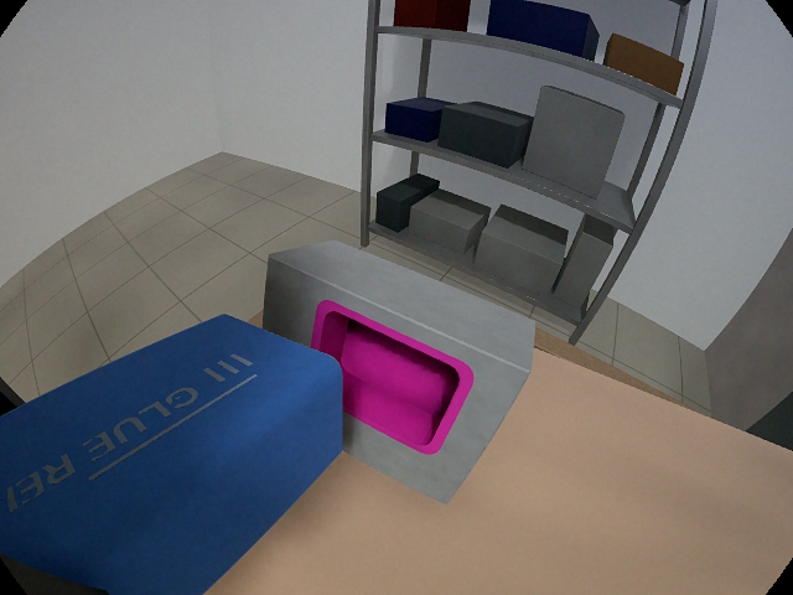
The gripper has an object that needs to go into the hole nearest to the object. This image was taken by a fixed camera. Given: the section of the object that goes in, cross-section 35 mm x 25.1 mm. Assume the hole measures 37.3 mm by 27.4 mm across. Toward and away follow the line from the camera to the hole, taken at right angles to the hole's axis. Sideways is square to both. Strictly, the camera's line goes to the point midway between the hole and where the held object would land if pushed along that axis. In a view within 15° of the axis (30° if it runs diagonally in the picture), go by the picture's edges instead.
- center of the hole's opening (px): (377, 382)
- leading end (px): (283, 378)
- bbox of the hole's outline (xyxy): [313, 306, 464, 449]
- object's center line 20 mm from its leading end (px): (214, 425)
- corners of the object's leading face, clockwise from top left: (230, 311), (347, 356), (346, 446), (241, 391)
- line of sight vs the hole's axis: 41°
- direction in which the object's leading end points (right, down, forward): [0.41, -0.27, 0.87]
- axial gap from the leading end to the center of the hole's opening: 19 mm
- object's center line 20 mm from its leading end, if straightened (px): (213, 424)
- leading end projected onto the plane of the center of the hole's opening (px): (332, 345)

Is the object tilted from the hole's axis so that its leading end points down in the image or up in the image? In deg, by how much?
0°

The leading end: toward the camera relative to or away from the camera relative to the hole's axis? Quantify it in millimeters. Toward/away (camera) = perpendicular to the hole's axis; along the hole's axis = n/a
away, 4 mm

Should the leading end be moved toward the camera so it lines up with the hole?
yes

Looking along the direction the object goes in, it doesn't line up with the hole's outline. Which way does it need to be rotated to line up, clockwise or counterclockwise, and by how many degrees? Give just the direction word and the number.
clockwise 10

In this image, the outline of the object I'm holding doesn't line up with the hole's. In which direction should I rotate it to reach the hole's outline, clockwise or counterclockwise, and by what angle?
Clockwise, 10°.
